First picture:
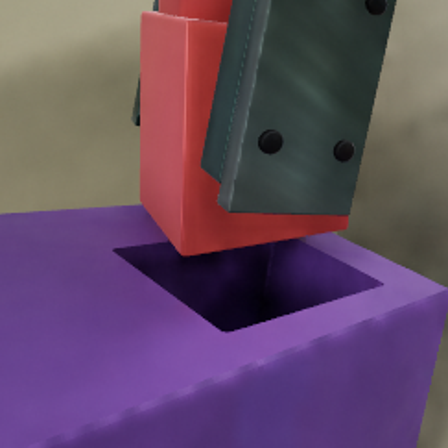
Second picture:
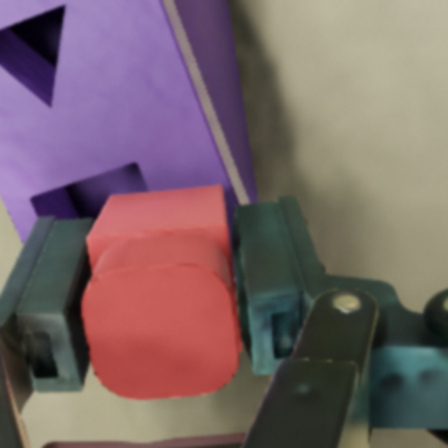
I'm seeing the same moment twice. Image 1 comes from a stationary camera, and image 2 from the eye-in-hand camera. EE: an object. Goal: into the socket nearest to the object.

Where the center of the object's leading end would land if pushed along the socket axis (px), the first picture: [240, 230]
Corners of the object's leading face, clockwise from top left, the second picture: [108, 195], [222, 184], [235, 292], [125, 302]
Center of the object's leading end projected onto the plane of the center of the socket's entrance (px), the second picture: [172, 240]
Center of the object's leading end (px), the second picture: [172, 245]
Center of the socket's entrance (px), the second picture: [105, 232]
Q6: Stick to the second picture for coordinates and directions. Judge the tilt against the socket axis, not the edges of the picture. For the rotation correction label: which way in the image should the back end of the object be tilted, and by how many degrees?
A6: Right, 2°
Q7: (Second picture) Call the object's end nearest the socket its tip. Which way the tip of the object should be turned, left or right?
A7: It should be turned to the left.
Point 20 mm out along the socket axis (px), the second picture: [95, 264]
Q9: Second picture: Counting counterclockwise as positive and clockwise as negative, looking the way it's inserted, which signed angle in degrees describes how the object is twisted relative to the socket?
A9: -14°
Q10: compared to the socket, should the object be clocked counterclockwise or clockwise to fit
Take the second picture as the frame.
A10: counterclockwise
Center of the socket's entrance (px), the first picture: [256, 267]
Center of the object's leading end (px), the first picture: [243, 214]
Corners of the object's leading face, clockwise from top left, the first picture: [138, 200], [284, 186], [349, 229], [181, 257]
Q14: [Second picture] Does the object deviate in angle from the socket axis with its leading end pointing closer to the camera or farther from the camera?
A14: Farther
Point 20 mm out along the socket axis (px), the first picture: [276, 158]
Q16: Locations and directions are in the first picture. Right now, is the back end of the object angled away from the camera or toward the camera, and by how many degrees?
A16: Toward the camera, 3 degrees
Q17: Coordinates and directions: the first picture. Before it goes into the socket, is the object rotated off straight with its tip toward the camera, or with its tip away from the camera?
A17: It's rotated with its tip away from the camera.
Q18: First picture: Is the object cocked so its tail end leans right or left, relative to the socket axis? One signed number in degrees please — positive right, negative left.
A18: -7
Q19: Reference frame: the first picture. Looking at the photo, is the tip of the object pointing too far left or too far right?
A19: It's pointing too far right.
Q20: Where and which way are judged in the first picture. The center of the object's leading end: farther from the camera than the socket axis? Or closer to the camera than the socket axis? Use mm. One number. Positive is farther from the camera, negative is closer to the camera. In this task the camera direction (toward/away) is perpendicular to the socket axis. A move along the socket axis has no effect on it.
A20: 18.7
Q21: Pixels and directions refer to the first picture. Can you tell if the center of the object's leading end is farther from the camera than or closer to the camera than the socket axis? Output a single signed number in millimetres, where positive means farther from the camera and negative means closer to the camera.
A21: 18.7
